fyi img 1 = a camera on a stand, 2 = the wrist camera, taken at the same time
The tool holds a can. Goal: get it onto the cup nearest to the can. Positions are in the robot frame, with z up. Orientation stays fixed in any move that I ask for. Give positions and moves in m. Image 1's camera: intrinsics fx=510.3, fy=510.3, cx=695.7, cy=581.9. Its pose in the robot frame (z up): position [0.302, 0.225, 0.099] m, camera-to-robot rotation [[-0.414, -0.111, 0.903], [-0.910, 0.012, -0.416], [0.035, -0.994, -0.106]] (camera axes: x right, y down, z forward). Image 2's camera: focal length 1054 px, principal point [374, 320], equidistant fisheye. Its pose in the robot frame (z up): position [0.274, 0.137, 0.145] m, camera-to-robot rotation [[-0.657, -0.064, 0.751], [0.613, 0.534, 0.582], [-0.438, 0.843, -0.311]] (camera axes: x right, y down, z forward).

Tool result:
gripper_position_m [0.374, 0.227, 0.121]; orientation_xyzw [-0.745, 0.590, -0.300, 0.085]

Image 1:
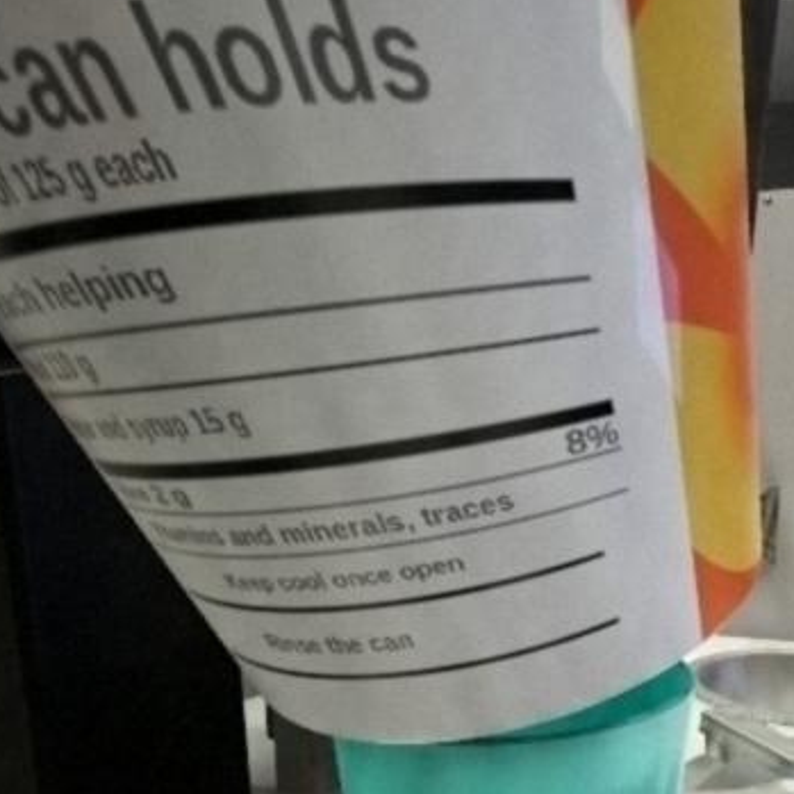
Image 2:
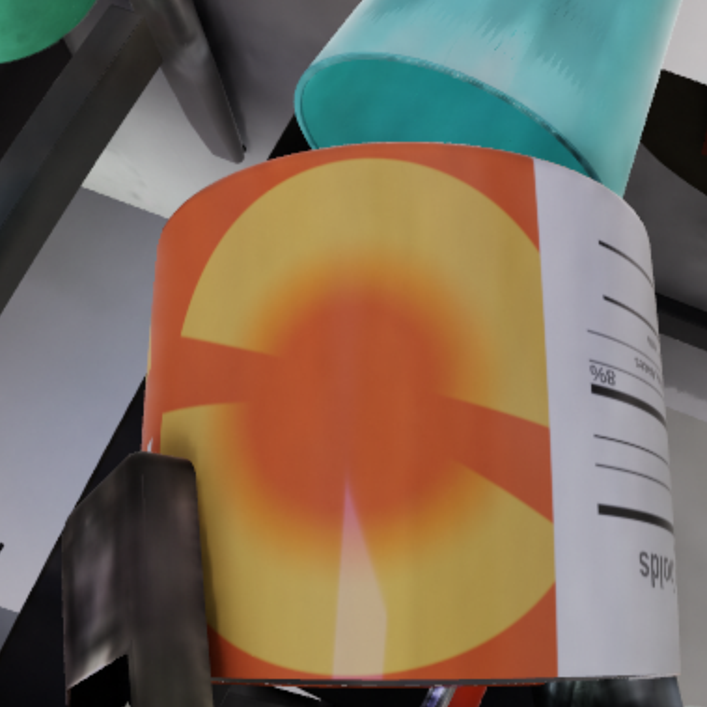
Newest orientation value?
[-0.745, 0.590, -0.300, 0.085]
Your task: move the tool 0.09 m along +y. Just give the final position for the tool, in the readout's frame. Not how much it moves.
[0.374, 0.317, 0.121]
